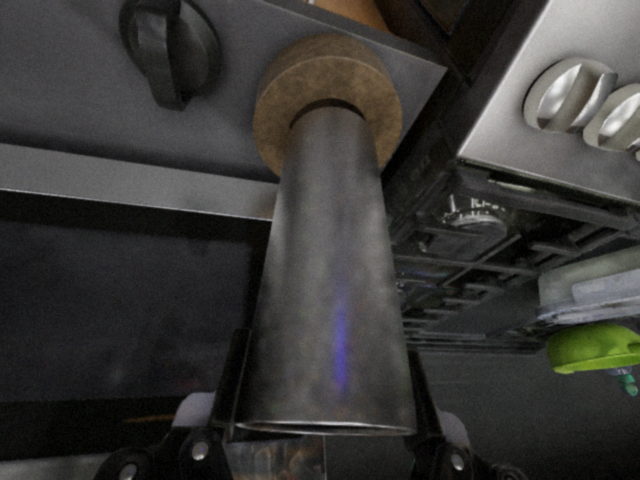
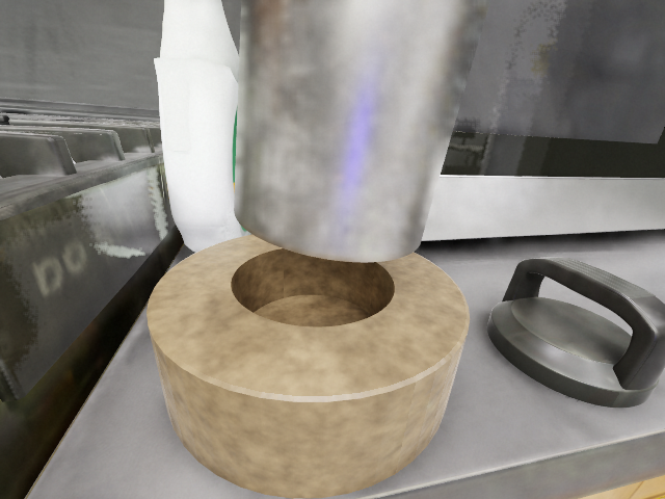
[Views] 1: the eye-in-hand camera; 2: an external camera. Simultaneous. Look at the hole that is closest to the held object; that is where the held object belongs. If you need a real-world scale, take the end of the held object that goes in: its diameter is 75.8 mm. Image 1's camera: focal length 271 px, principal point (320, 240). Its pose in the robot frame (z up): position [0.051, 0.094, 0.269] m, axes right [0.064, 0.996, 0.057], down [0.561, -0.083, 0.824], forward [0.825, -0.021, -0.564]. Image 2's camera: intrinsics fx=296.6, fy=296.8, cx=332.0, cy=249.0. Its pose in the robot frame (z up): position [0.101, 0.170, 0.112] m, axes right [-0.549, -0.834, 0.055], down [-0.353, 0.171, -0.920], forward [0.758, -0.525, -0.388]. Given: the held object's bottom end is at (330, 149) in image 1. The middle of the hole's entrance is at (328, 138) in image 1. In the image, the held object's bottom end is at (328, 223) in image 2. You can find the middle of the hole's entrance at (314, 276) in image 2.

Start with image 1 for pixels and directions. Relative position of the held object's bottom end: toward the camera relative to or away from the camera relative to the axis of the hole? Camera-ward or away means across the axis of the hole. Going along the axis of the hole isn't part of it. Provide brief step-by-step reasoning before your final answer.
Image 1: leading end at (330, 149), hole at (328, 138)
Image 2: leading end at (328, 223), hole at (314, 276)
Let g be the gap along the axis, d the offset away from image 1's camera, and s the offset to the right in image 1
s ≈ 1.0 mm
In image 1 it looks 9.0 mm out along the axis: 0.58 g + 0.82 d = 9.0
In image 2 it looks 22.1 mm out along the axis: 0.88 g + 0.39 d - 0.27 s = 22.1
Solving: g = 29.9 mm, d = -10.2 mm
So: Toward

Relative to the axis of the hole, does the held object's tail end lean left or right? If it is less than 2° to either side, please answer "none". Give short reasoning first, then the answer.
Leading end at (330, 149)
50 mm back along its center line: (329, 188)
If it were straight, that would be at (335, 191)
The difference has a component of 5.7 px left
At about 1.33 px/mm, that's 5.7 / 1.33 = 4.3 mm
Its tail end leans asin(4.3 / 50) = 5° that way, so its leading end points right
So: Left

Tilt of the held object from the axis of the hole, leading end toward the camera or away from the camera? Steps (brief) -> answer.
Leading end at (330, 149)
50 mm back along its center line: (329, 188)
If it were straight, that would be at (335, 191)
The difference has a component of 3.1 px toward the camera
At about 0.95 px/mm, that's 3.1 / 0.95 = 3.3 mm
Its tail end leans asin(3.3 / 50) = 4° that way, so its leading end points away from the camera
So: Away
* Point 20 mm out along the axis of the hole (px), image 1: (329, 151)
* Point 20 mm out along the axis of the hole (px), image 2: (316, 237)
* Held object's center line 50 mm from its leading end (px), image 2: (351, 89)
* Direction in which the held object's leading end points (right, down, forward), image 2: [-0.16, 0.91, 0.38]
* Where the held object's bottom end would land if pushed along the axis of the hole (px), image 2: (325, 286)
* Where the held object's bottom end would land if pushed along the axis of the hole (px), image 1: (327, 128)

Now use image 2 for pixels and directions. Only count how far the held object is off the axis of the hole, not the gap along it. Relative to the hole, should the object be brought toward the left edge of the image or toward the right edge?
It should be brought toward the left edge.

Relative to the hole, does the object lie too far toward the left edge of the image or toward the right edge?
It lies too far toward the right edge.
